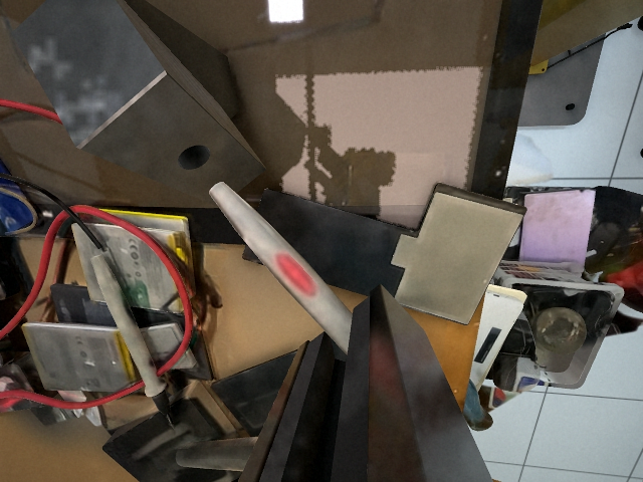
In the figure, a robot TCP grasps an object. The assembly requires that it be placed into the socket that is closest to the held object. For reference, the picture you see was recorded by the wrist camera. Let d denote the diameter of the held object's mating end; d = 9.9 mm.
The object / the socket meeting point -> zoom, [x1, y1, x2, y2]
[140, 110, 300, 270]
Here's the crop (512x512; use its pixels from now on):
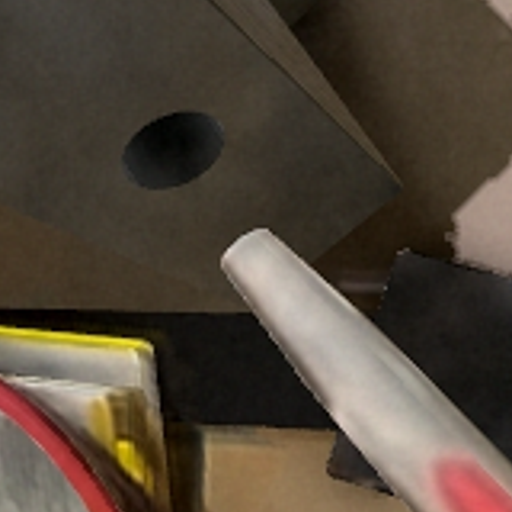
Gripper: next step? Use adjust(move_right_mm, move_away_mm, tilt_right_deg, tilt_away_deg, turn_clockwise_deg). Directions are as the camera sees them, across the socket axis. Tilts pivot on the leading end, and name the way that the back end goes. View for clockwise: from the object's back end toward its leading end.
adjust(-0.4, 0.1, -8, -10, 0)
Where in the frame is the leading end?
(245, 249)
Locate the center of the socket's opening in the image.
(174, 151)
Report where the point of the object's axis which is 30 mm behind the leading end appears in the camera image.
(443, 468)
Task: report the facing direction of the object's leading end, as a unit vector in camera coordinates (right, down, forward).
[-0.67, -0.74, 0.00]
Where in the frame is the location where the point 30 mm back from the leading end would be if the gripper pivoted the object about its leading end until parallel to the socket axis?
(405, 488)
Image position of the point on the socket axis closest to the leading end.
(241, 251)
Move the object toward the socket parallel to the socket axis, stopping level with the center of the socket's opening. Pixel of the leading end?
(178, 149)
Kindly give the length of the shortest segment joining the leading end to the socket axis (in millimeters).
0.4 mm
